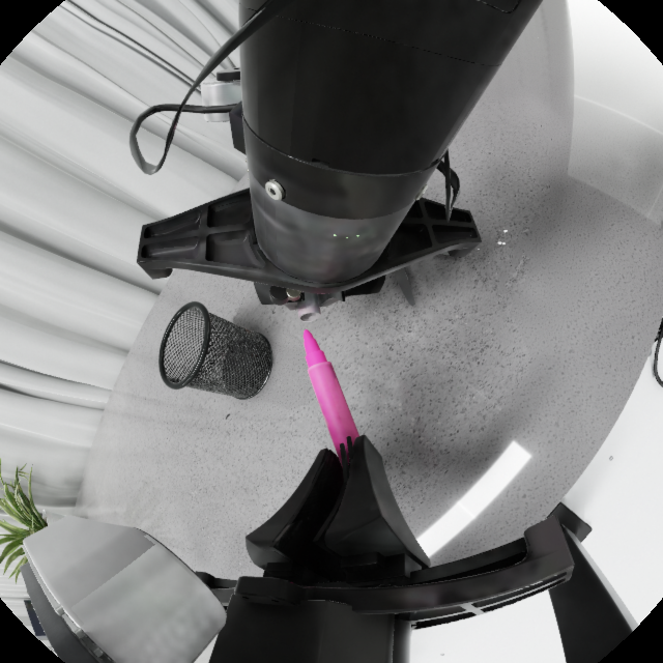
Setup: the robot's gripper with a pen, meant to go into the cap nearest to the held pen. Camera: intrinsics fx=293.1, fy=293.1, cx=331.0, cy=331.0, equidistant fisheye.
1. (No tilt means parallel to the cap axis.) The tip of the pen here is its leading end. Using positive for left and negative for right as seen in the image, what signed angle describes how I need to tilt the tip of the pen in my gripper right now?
-11°
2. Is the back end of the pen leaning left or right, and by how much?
Right, 11°
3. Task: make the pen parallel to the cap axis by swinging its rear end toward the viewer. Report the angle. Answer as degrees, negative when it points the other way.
-1
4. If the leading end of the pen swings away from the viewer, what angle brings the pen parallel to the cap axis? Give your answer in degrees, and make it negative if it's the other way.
-1
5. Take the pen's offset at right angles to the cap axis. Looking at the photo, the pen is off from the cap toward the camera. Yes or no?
Yes
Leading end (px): (305, 329)
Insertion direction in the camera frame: [-0.16, -0.92, 0.37]
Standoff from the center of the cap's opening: 1.33 cm
